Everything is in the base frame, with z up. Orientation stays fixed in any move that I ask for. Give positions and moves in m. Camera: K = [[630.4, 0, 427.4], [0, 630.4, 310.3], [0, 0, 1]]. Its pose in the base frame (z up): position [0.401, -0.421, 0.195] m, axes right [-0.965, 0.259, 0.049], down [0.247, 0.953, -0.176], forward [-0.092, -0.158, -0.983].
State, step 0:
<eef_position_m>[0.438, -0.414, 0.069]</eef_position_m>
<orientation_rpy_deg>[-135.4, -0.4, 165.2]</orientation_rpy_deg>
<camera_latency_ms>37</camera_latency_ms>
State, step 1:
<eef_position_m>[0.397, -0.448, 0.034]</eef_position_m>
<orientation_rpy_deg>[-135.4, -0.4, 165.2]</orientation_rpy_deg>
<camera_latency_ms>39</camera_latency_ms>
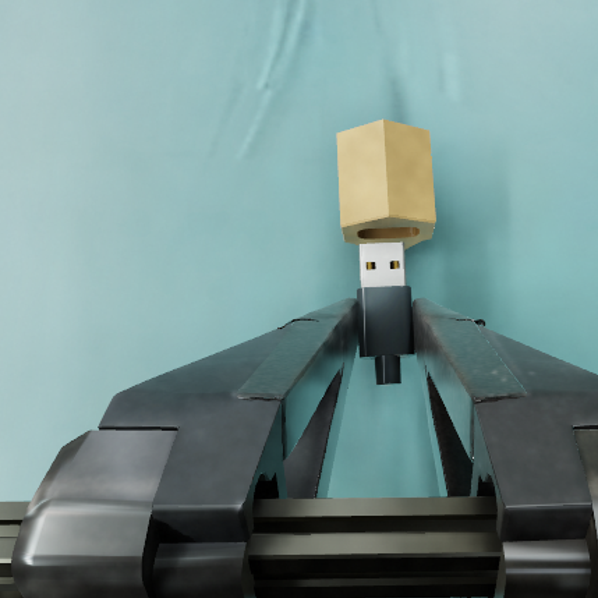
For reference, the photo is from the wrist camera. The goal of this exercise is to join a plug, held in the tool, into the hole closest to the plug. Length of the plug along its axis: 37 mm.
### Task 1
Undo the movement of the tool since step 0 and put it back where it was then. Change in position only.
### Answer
[0.041, 0.034, 0.035]
